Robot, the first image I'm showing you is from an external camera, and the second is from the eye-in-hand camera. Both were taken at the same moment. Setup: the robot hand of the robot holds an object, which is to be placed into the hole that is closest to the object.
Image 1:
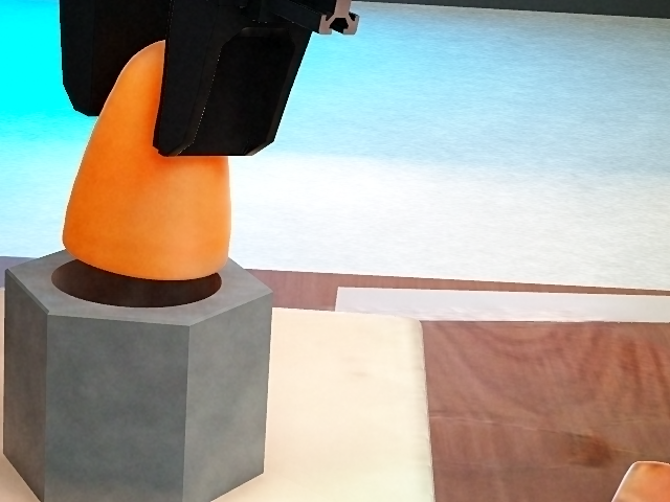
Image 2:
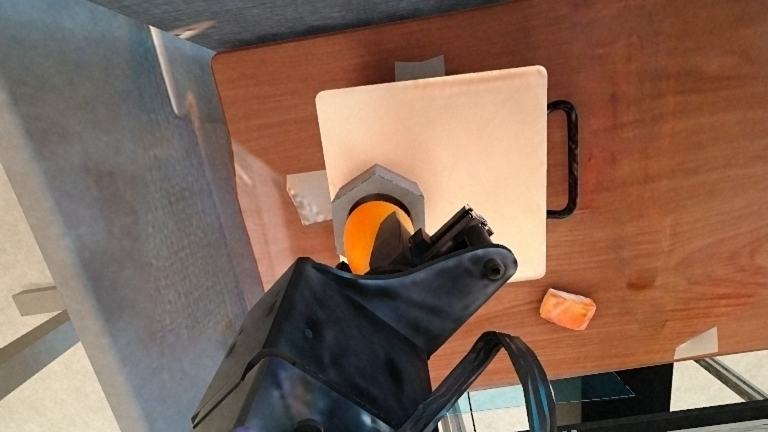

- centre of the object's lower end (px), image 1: [146, 250]
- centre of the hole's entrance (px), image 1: [138, 278]
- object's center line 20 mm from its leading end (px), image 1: [157, 163]
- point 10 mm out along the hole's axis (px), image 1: [140, 234]
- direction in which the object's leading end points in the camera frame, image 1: [-0.15, 0.93, 0.33]
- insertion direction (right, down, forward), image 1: [-0.06, 0.95, 0.30]
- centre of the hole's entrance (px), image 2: [379, 226]
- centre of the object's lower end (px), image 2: [379, 232]
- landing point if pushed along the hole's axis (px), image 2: [379, 228]
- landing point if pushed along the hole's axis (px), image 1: [145, 279]

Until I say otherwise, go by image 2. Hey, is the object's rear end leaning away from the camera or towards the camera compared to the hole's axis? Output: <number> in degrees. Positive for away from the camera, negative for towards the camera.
6

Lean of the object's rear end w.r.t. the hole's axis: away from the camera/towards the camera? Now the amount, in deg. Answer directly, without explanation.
away, 6°

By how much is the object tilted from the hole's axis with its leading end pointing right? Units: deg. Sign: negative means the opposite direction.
1

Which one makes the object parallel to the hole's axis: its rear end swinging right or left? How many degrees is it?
right, 1°

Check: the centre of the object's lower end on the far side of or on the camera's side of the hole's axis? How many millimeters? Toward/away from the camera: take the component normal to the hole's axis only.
far side, 2 mm
